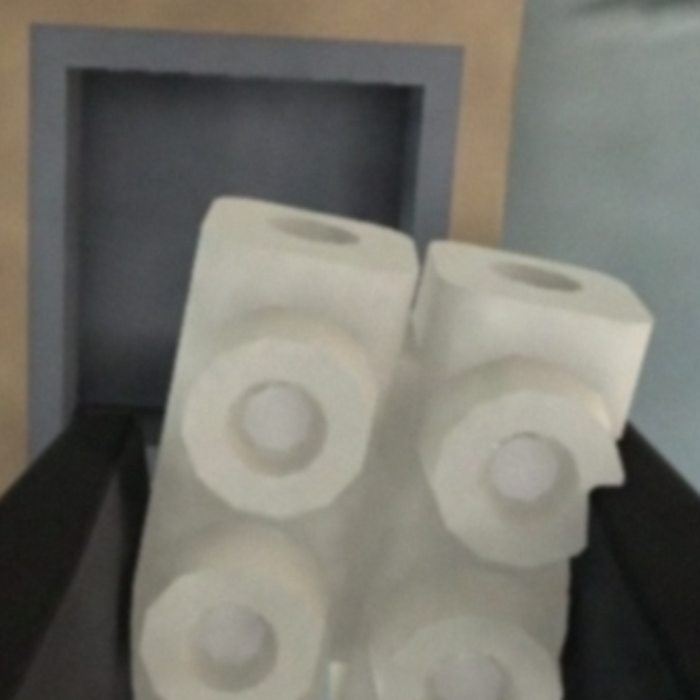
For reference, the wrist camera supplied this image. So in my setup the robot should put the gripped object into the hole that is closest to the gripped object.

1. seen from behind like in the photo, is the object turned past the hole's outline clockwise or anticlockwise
clockwise
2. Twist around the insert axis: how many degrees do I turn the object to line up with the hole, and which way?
8.4°, counterclockwise
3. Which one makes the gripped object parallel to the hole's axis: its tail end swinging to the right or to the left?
right
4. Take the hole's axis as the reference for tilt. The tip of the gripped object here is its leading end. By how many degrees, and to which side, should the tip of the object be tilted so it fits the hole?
3.3° to the left
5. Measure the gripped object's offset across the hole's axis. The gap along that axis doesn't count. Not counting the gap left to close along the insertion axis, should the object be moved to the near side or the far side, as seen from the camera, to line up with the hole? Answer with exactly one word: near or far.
near
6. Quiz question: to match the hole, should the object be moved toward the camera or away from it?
Toward it
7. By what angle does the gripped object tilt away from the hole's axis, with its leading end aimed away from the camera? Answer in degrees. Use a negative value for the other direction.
1.2
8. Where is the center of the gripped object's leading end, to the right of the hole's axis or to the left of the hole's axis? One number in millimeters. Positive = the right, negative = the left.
7
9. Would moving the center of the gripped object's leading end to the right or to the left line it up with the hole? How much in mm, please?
left, 7 mm
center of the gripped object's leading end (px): [369, 447]
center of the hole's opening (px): [237, 269]
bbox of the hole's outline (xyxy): [61, 66, 424, 457]
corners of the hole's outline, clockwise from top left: [66, 66], [424, 85], [395, 457], [61, 442]
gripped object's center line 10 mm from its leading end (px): [373, 523]
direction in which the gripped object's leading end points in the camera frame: [0.04, -0.25, 0.97]
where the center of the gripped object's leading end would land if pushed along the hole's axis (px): [341, 312]
